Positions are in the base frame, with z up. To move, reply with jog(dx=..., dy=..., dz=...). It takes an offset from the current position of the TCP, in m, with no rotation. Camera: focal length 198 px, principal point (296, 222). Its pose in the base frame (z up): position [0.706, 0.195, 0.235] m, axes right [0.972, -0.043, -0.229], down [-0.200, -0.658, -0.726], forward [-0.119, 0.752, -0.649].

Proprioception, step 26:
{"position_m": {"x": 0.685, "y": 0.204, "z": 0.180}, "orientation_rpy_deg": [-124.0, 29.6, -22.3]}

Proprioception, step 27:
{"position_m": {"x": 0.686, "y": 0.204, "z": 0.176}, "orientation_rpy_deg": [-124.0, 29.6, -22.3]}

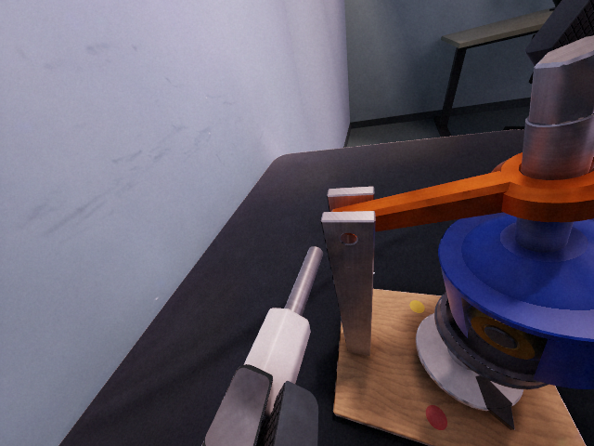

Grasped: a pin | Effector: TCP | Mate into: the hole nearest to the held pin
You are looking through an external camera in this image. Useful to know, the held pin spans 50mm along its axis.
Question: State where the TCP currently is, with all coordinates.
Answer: {"x": 0.686, "y": 0.204, "z": 0.176}

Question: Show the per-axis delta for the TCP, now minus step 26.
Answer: {"x": 0.001, "y": 0.000, "z": -0.004}

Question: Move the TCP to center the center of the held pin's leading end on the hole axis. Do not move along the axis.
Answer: jog(dx=0.011, dy=-0.004, dz=0.000)
